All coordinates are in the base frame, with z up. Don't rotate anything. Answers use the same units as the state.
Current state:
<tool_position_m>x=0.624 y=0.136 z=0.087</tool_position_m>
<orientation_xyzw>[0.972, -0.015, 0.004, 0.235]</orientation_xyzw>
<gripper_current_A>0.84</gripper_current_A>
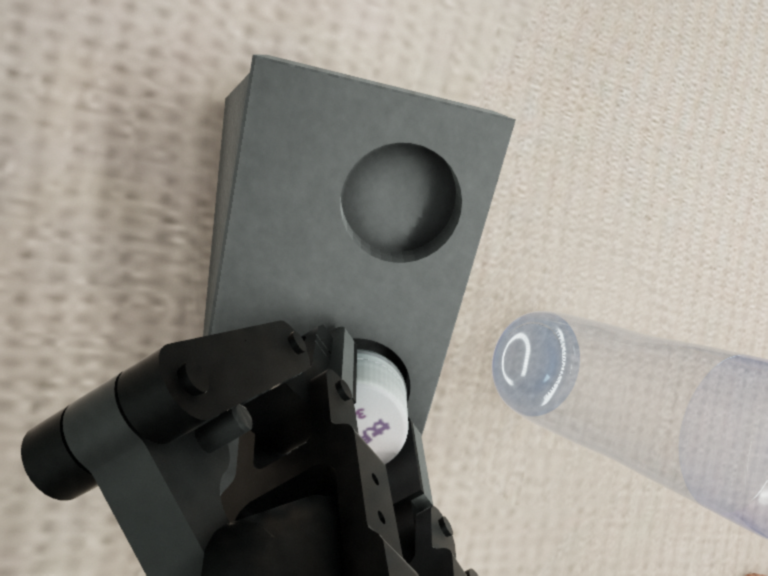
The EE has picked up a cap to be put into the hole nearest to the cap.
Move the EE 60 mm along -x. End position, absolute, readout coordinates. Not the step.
x=0.564 y=0.136 z=0.087

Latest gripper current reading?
0.84 A
